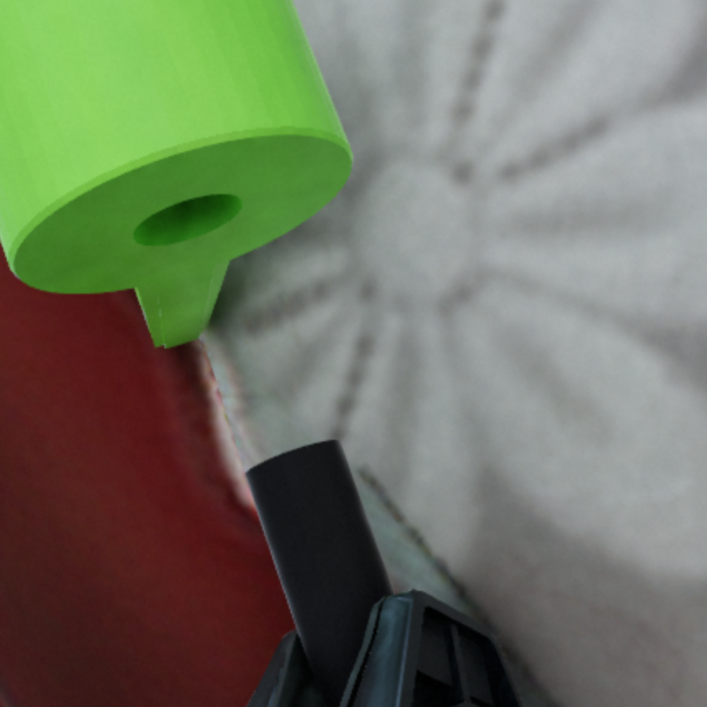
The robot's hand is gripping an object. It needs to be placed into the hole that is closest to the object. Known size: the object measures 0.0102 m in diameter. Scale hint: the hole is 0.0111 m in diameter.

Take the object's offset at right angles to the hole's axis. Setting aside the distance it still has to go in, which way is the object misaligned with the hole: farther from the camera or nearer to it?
Farther
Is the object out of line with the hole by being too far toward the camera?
No
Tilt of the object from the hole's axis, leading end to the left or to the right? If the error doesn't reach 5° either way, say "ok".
ok
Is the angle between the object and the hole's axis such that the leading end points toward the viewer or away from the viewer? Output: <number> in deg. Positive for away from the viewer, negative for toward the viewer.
1
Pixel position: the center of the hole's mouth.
[188, 220]
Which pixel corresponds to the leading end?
[293, 458]
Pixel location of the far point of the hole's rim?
[194, 237]
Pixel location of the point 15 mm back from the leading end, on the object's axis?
[342, 599]
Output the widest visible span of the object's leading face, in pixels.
102 px
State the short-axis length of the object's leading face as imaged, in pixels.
16 px
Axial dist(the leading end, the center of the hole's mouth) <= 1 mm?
No
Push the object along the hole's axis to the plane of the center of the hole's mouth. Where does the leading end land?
[213, 242]
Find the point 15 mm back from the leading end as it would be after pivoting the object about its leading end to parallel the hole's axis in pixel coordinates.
[344, 598]
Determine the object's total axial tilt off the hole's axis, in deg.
2°
